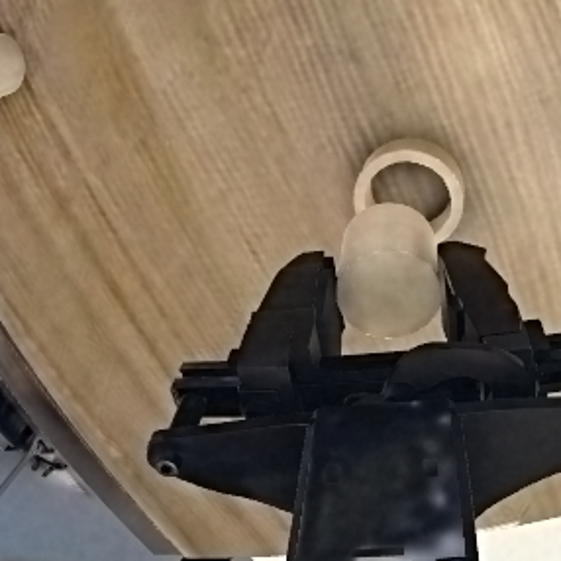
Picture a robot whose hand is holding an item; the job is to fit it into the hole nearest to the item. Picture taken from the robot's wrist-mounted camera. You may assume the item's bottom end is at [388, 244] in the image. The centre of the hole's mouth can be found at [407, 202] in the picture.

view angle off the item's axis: 28°

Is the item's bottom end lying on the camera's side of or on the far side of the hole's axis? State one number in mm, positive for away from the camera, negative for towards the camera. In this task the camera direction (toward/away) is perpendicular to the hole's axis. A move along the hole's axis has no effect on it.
-1

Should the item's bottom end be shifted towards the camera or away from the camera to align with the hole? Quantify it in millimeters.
away, 1 mm
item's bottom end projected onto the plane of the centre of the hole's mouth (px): [401, 198]

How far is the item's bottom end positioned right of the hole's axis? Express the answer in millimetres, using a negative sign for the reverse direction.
-3

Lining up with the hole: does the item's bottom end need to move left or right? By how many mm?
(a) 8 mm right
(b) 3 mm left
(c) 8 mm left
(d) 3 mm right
d
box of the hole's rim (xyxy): [364, 162, 450, 241]
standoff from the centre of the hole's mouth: 37 mm
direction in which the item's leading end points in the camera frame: [0.05, -0.36, 0.93]
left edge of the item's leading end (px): [343, 235]

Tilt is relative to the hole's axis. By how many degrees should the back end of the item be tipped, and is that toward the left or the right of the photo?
7°, toward the left.

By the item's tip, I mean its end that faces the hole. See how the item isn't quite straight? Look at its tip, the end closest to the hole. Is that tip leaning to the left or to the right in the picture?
Left
